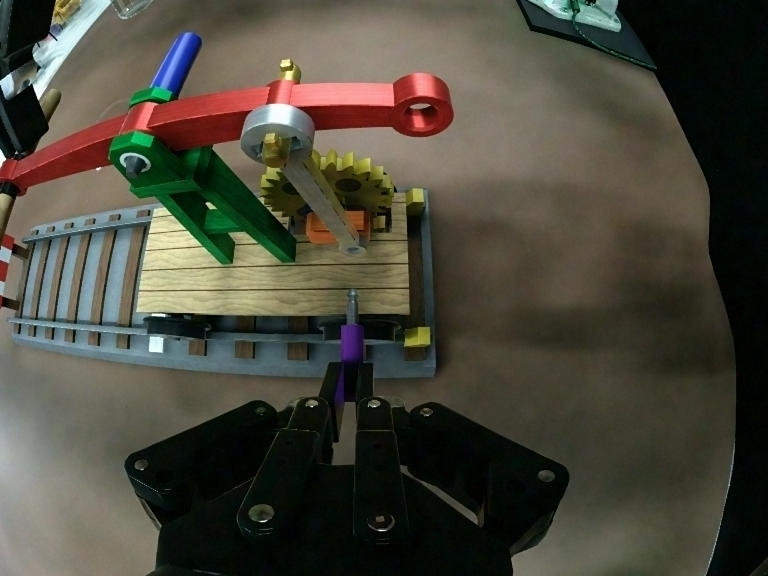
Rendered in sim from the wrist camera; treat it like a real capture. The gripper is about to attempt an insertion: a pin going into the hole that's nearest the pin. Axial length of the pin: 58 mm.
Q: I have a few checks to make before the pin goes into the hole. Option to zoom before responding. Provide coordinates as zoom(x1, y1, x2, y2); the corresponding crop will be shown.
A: zoom(270, 230, 400, 360)
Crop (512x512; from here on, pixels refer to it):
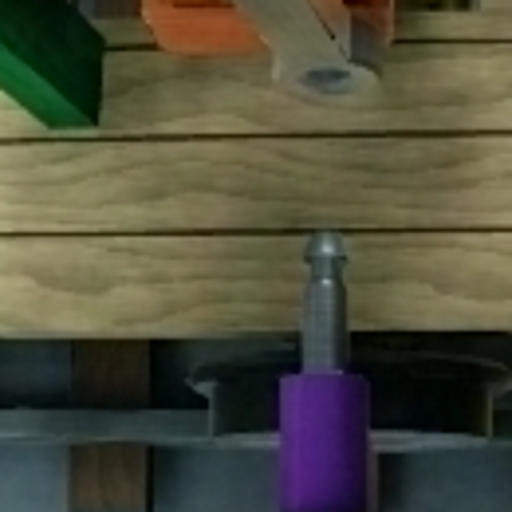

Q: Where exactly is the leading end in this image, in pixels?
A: (326, 234)

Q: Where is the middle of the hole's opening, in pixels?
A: (327, 78)

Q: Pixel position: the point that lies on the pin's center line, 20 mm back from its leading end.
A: (325, 382)

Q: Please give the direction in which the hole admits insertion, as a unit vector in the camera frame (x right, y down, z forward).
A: [-0.01, -0.97, 0.22]

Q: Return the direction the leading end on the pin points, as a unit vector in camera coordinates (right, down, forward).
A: [-0.02, -0.95, 0.31]

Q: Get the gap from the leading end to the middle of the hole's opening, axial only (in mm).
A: 20.9

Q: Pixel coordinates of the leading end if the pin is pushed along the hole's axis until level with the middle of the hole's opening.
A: (328, 86)

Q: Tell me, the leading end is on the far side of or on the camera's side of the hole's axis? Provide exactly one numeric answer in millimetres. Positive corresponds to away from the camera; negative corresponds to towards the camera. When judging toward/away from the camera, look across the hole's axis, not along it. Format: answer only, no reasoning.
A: +3.1

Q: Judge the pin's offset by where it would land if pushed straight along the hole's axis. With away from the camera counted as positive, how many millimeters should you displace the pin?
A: -3.1 mm
